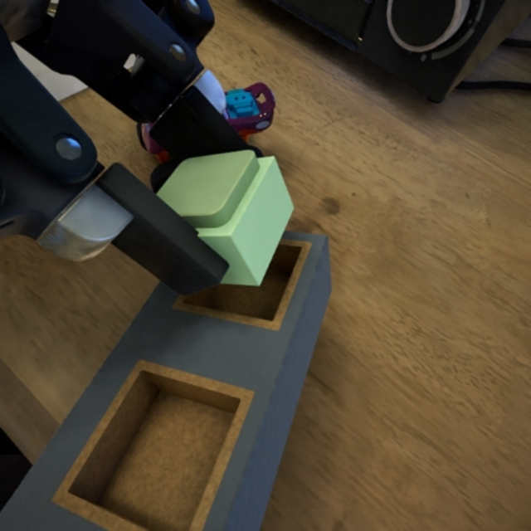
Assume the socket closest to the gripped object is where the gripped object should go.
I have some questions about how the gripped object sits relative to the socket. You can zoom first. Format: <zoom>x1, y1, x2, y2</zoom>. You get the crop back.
<zoom>140, 120, 400, 380</zoom>
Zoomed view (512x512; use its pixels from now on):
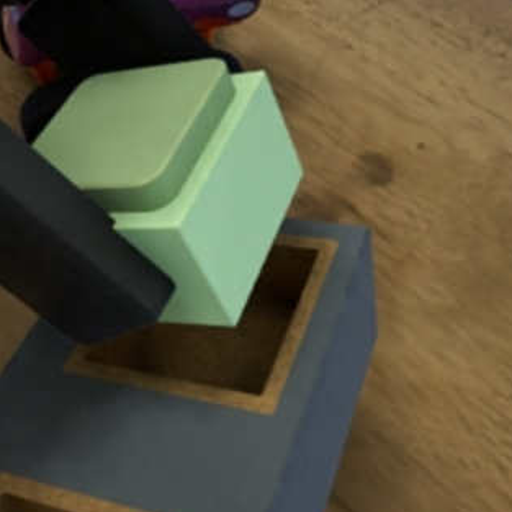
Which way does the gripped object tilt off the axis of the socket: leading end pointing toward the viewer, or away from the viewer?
Toward
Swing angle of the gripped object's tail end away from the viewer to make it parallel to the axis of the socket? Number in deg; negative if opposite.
-3
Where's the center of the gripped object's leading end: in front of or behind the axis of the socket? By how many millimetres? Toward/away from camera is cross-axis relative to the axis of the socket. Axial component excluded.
In front, 0.2 mm
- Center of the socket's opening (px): [205, 303]
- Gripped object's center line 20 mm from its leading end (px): [126, 144]
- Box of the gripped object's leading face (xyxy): [61, 172, 304, 327]
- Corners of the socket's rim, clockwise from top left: [161, 230], [320, 249], [260, 396], [82, 360]
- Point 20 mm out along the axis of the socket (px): [177, 217]
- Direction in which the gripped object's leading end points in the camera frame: [0.35, 0.65, 0.67]
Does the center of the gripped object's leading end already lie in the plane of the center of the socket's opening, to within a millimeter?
No
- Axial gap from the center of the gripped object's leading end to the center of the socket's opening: 14.7 mm
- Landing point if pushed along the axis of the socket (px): [204, 304]
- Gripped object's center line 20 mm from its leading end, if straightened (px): [150, 139]
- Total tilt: 10°
